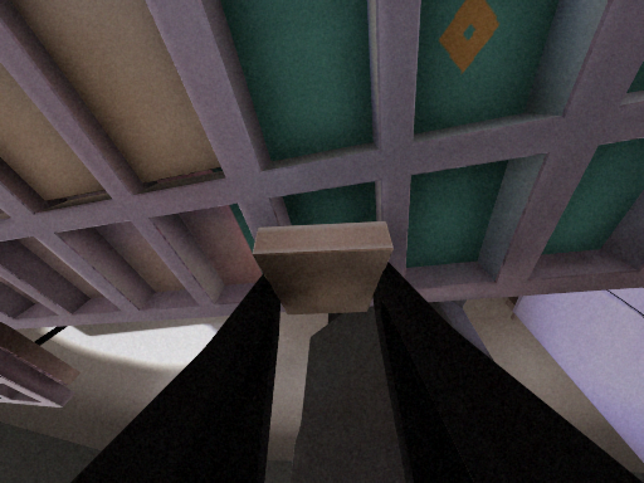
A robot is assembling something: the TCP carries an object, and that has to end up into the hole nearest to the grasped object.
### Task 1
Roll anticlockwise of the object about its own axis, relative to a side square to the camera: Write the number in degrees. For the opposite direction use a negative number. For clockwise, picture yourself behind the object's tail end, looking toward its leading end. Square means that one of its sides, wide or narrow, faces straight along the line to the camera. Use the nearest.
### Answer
1
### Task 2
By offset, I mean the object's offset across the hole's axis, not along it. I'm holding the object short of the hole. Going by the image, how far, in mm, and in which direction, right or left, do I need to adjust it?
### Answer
4.0 mm, right
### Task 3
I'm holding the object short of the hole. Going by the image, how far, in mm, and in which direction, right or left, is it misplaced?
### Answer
4.0 mm, left
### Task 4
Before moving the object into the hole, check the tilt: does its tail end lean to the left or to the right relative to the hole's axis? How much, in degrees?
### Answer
right, 5°
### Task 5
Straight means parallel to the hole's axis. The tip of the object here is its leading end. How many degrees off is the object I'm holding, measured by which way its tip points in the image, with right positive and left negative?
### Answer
-5°
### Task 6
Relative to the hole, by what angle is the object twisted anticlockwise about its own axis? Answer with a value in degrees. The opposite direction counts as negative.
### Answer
-8
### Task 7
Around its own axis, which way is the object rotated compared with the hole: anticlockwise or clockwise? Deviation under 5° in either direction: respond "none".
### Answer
clockwise
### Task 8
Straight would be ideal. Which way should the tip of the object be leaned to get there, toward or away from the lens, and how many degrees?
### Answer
Away from the lens, 18°
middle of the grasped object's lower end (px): (324, 267)
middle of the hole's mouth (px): (334, 251)
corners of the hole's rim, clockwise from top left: (269, 198), (381, 179), (384, 290), (304, 297)
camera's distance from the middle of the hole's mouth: 8.9 cm
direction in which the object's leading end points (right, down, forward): [-0.02, -0.80, 0.59]
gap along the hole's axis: 10.7 mm
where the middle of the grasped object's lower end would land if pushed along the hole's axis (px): (325, 250)
